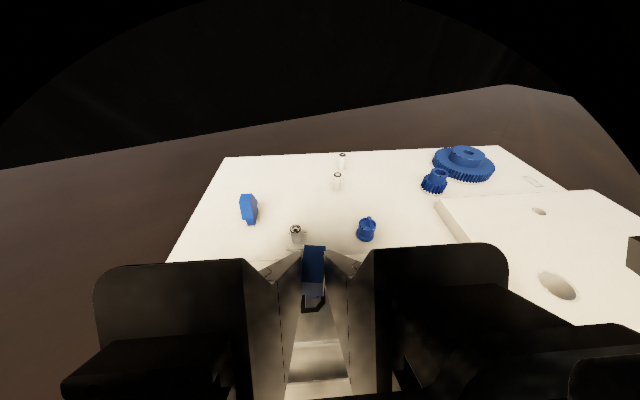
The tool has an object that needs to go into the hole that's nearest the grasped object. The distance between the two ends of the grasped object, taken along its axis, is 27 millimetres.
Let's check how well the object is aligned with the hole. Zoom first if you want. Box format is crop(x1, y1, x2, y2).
crop(260, 250, 360, 350)
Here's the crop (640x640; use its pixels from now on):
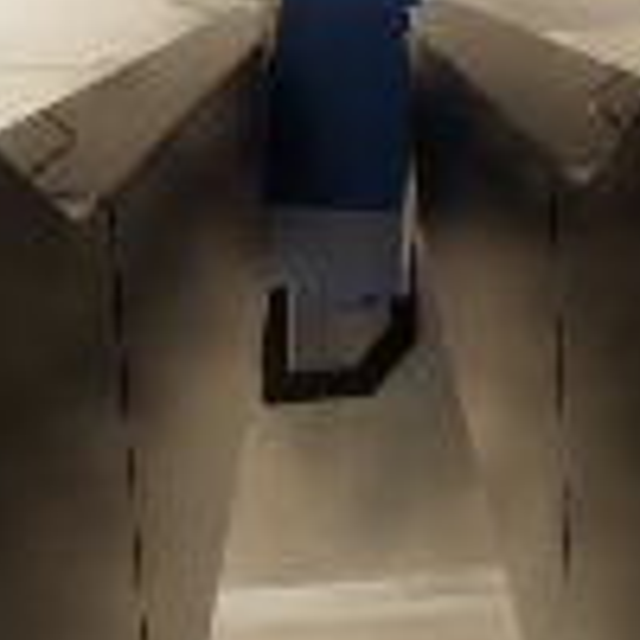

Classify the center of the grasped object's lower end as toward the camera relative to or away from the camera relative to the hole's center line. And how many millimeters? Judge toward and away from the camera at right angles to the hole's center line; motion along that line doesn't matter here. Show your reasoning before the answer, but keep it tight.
Lower end at (353, 221), hole at (336, 265)
Gap along the axis ≈ 6.4 mm
Pushed straight in, it lands at (354, 247)
Its miss has a component of 16.1 px away from the camera
Scale that way ≈ 10.39 px/mm
Offset = 16.1 / 10.39 = 1.5 mm
Final answer: away, 1.5 mm

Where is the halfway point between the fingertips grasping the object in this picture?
(327, 67)

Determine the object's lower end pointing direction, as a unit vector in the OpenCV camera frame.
[0.02, 0.73, 0.68]

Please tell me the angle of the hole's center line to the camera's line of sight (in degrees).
20°

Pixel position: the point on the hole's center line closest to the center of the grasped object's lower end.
(334, 240)

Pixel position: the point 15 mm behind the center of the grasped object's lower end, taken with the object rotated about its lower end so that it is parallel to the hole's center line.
(347, 151)
